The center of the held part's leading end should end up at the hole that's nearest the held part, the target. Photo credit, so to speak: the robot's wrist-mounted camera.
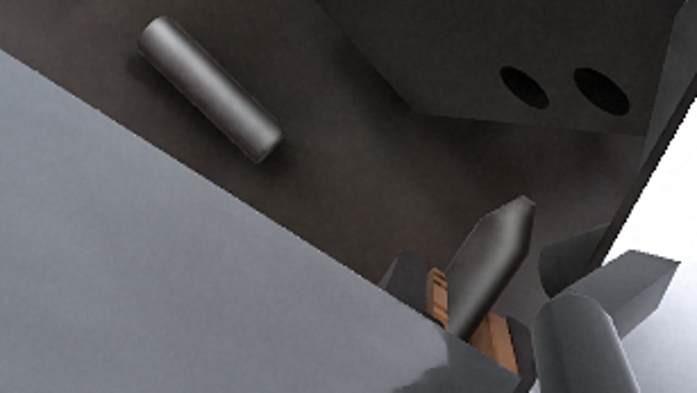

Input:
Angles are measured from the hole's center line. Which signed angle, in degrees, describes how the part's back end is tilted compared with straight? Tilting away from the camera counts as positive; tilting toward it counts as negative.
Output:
+23°
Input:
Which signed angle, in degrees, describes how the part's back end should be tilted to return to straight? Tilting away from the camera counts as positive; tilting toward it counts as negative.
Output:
-23°
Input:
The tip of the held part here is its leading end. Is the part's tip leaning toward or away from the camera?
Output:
It's leaning toward the camera.
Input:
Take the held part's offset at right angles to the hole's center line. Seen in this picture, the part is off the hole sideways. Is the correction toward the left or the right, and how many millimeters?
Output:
Toward the left, 1.2 mm
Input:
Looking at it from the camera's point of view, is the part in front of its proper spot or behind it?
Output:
behind
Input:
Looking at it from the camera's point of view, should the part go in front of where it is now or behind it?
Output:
front
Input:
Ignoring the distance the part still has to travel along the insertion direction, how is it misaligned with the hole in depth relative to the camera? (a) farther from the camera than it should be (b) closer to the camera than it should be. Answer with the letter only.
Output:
a
